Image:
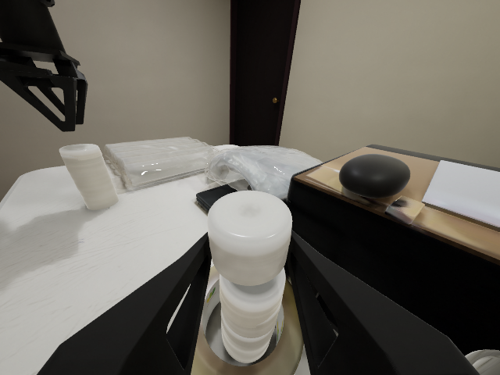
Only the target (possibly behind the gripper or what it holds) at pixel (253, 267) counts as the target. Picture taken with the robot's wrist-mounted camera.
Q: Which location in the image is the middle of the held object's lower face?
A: [249, 247]

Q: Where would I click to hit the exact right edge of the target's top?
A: [284, 271]

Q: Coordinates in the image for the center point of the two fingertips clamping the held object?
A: [248, 237]

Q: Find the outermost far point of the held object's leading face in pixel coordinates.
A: [252, 222]

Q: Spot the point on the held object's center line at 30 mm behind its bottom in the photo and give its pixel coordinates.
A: [249, 215]

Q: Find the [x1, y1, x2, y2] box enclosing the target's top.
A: [221, 243, 284, 301]

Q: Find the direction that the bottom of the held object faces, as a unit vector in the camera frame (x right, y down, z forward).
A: [-0.01, 0.87, 0.49]

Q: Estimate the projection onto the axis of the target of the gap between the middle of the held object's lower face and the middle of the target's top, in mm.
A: 22.3 mm

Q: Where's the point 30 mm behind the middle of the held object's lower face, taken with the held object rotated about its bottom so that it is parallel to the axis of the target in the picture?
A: [252, 214]

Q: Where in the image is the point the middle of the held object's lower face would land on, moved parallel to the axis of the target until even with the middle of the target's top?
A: [247, 267]

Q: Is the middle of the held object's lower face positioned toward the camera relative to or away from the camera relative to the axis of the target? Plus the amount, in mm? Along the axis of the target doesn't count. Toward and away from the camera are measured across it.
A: Toward, 0.6 mm

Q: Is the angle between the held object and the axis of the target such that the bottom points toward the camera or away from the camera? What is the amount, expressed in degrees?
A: Away, 1.4°

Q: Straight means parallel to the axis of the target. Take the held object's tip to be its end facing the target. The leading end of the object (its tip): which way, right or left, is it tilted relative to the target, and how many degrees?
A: Right, 3.2°

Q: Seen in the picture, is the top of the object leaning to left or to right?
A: left

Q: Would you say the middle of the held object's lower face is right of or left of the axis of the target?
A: Left

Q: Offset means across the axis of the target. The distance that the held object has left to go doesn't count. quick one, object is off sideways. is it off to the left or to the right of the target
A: to the left

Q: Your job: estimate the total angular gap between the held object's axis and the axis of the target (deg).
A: 3.4°
